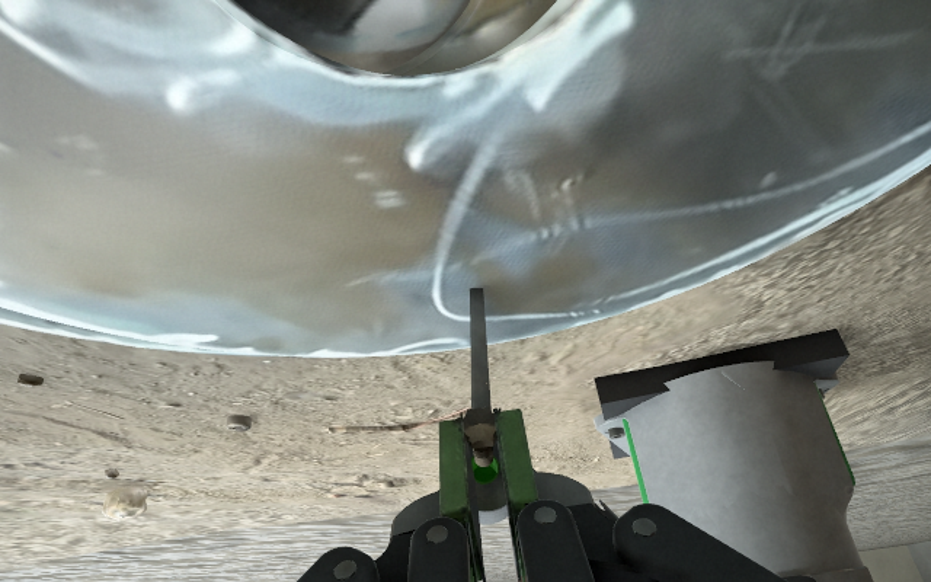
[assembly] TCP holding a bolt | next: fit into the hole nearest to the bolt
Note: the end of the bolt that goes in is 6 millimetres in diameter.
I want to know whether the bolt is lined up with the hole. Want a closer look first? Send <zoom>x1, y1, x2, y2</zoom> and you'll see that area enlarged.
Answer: <zoom>410, 400, 560, 550</zoom>
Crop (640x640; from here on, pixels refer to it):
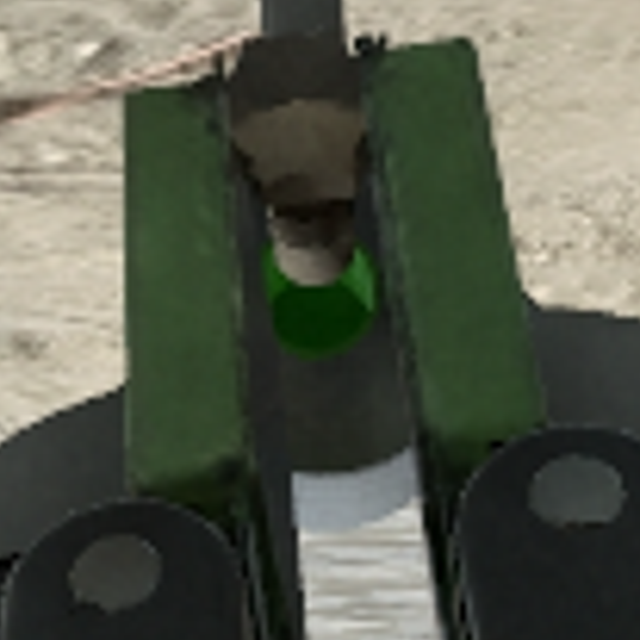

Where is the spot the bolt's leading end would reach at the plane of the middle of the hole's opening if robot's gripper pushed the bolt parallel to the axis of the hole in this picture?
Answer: (315, 256)

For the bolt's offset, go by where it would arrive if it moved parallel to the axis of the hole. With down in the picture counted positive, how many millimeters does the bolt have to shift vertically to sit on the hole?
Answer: 2.4 mm

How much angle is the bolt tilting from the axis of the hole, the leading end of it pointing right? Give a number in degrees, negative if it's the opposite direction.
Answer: +2

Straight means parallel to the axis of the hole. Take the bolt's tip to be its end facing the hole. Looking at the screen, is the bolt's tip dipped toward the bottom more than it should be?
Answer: Yes

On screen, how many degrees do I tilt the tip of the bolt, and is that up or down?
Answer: 8°, up

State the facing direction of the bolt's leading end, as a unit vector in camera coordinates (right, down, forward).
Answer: [0.07, 0.62, 0.78]

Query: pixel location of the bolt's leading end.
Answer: (315, 248)

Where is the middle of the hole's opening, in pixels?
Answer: (314, 289)

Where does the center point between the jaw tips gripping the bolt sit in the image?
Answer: (309, 193)

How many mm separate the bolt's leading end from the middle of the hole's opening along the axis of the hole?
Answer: Can't tell exactly from nearly end-on: probably 0 to 10 mm. A look from the side would help.
